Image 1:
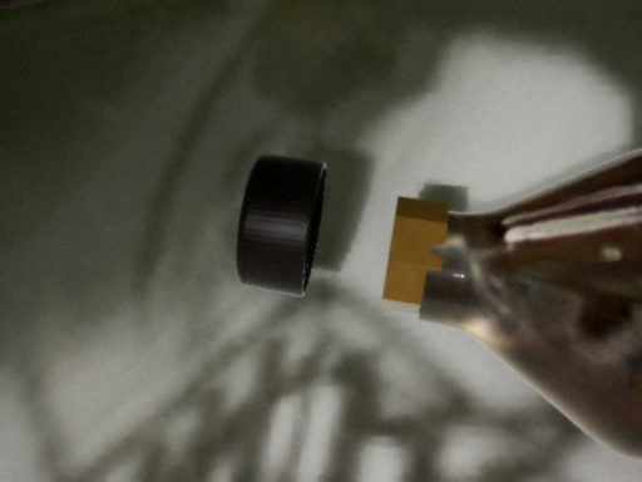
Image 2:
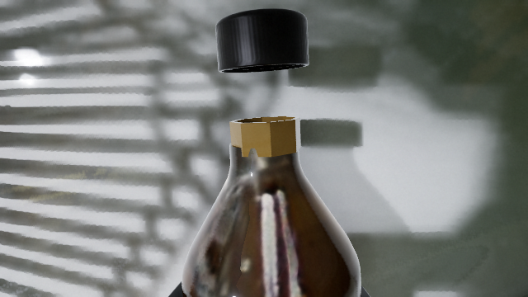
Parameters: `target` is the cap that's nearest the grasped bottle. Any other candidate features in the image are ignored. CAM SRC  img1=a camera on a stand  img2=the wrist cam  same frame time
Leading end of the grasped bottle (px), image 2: (265, 118)
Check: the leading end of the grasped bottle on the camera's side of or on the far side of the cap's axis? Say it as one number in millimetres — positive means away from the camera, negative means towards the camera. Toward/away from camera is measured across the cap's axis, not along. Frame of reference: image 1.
2.5
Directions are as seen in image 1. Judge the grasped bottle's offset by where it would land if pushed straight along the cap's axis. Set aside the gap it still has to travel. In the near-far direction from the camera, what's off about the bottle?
It's too far from the camera.
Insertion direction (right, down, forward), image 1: [-0.98, -0.16, 0.08]
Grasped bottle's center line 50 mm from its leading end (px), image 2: (272, 244)
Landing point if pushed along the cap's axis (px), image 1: (313, 239)
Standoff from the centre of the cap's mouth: 17.5 mm
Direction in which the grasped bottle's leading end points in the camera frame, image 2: [-0.06, -0.98, -0.17]
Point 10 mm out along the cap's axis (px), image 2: (265, 97)
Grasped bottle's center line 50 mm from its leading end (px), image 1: (612, 285)
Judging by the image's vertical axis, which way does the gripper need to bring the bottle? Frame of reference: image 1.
Up
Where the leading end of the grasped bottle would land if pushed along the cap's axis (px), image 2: (261, 69)
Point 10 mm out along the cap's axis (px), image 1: (357, 237)
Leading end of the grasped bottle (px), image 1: (388, 252)
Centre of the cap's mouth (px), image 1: (313, 229)
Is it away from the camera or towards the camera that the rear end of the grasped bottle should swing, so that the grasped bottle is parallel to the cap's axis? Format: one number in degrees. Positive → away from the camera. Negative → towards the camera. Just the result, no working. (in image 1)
2
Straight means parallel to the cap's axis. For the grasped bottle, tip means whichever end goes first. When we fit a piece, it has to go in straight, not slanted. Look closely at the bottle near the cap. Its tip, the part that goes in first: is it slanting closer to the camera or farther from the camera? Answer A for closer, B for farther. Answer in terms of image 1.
B
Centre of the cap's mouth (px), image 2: (263, 68)
